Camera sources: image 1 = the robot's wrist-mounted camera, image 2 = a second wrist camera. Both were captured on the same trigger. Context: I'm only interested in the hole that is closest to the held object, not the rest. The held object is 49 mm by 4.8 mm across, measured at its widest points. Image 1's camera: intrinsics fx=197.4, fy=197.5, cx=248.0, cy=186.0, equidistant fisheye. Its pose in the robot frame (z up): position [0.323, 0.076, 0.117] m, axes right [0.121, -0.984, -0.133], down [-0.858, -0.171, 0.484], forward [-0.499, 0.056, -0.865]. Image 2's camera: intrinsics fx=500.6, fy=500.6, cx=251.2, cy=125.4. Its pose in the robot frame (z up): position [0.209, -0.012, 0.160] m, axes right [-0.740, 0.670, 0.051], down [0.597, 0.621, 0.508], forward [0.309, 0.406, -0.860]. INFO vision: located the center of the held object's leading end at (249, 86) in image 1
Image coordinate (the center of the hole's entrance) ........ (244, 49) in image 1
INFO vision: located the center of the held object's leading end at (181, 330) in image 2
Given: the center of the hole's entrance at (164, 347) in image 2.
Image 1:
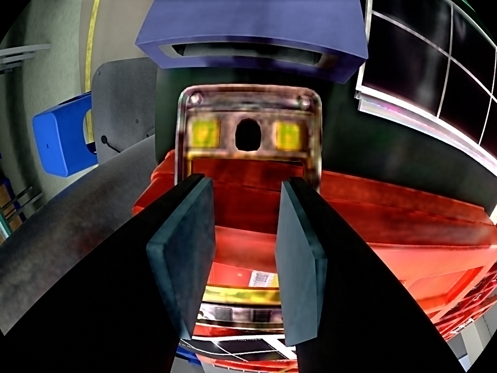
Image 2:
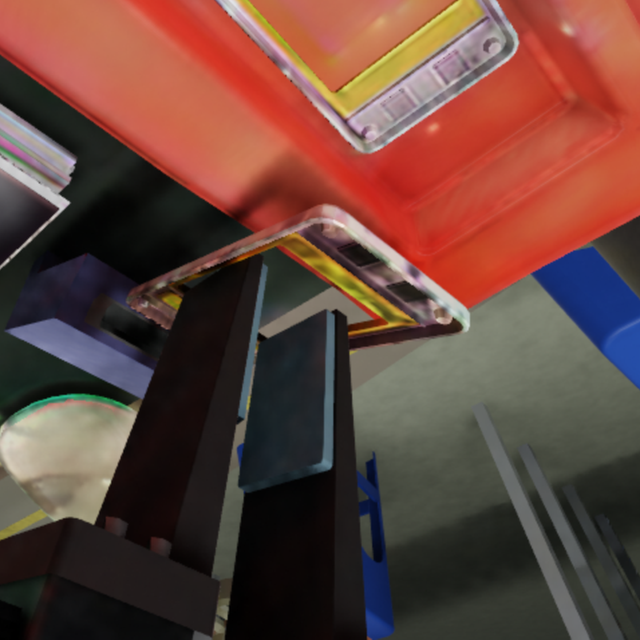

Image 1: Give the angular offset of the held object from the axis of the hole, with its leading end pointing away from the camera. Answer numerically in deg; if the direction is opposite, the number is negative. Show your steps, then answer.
Leading end at (249, 86)
50 mm back along its center line: (245, 231)
If it were straight, that would be at (229, 229)
The difference has a component of 0.6 px nearer to the camera
At about 0.96 px/mm, that's 0.6 / 0.96 = 0.6 mm
Its back end leans asin(0.6 / 50) = 1° that way, so its leading end points further from the camera
So: +1
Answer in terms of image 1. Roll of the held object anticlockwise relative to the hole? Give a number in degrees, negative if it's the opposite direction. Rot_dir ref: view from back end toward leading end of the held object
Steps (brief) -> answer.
Across its leading end, its midline runs from (186, 88) to (314, 91)
Matched to the hole, that would run from (187, 89) to (315, 89)
So it's rolled about 3° clockwise
So: -3
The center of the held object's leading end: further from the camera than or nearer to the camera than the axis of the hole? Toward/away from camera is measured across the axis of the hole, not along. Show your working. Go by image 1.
Image 1: leading end at (249, 86), hole at (244, 49)
Image 2: leading end at (181, 330), hole at (164, 347)
Let g be the gap along the axis, d the offset away from image 1's camera, and s the offset to the right in image 1
s ≈ 4.2 mm
In image 1 it looks 12.4 mm out along the axis: 0.84 g + 0.55 d - 0.02 s = 12.4
In image 2 it looks -4.6 mm across the axis (down is positive): -0.79 d - 0.62 s = -4.6
Solving: g = 13.2 mm, d = 2.5 mm
So: further
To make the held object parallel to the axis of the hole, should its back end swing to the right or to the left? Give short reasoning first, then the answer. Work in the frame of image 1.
Leading end at (249, 86)
50 mm back along its center line: (245, 231)
If it were straight, that would be at (229, 229)
The difference has a component of 15.2 px to the right
At about 2.9 px/mm, that's 15.2 / 2.9 = 5.2 mm
Its back end leans asin(5.2 / 50) = 6° that way, so its leading end points to the left
So: left
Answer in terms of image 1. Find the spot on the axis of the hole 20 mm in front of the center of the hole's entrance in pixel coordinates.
(235, 99)
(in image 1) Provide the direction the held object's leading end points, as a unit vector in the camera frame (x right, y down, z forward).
[0.03, -0.99, -0.10]
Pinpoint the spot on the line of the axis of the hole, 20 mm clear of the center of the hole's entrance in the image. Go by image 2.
(198, 342)
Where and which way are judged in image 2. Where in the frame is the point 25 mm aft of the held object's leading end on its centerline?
(222, 318)
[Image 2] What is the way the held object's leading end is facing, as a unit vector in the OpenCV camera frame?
[-0.60, 0.42, 0.68]
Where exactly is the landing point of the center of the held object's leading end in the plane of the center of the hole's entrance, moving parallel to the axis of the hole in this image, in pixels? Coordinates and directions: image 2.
(159, 333)
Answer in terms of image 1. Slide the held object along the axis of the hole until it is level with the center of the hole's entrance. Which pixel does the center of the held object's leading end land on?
(254, 55)
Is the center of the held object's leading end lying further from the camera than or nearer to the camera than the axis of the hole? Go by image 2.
nearer
